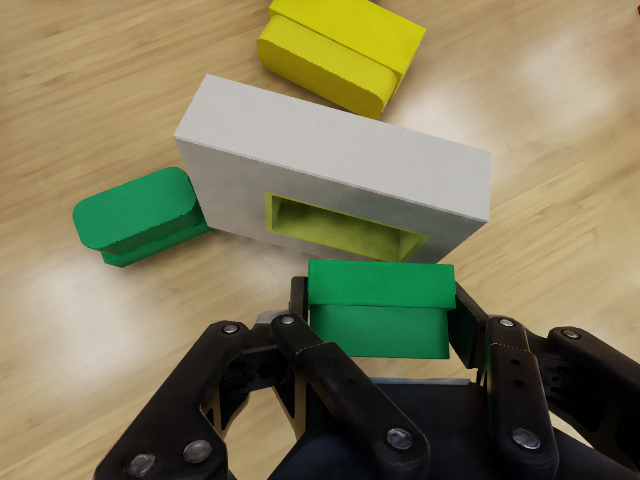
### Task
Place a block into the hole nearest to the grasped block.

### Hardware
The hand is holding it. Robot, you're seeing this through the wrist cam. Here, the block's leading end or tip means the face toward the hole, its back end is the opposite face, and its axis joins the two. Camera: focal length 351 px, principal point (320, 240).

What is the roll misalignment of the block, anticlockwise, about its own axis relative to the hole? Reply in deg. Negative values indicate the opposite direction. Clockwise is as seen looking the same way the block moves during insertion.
3.8
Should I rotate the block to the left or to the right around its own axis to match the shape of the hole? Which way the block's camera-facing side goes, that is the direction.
Right
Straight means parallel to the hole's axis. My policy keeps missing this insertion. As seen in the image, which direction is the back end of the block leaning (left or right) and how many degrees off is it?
Right, 11.3 degrees
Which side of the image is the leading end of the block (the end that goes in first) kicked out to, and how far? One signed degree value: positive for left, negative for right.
11.3°
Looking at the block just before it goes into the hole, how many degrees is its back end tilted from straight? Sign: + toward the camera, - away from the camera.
-9.8°
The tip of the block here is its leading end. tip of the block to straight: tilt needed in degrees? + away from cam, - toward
+9.8°
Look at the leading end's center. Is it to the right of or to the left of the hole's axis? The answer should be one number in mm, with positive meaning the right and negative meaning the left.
19
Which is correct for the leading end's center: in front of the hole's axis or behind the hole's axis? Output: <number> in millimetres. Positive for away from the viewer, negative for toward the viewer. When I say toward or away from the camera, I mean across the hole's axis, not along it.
7
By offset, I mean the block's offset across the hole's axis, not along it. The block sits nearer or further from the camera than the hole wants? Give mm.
Further, 7 mm.
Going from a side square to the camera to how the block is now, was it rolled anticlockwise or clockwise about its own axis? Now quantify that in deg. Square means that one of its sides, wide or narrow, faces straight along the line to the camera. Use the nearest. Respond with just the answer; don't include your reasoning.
Clockwise, 10.9 degrees
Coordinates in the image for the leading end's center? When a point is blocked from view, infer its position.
(375, 268)
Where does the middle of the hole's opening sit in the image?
(340, 232)
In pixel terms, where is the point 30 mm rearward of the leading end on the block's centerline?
(376, 334)
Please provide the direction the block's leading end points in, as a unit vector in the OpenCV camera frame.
[0.03, -0.96, 0.28]
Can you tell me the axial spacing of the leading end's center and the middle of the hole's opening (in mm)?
11 mm
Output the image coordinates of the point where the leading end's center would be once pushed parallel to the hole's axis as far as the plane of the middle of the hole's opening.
(379, 247)
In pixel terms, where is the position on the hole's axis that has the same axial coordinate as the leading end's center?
(335, 254)
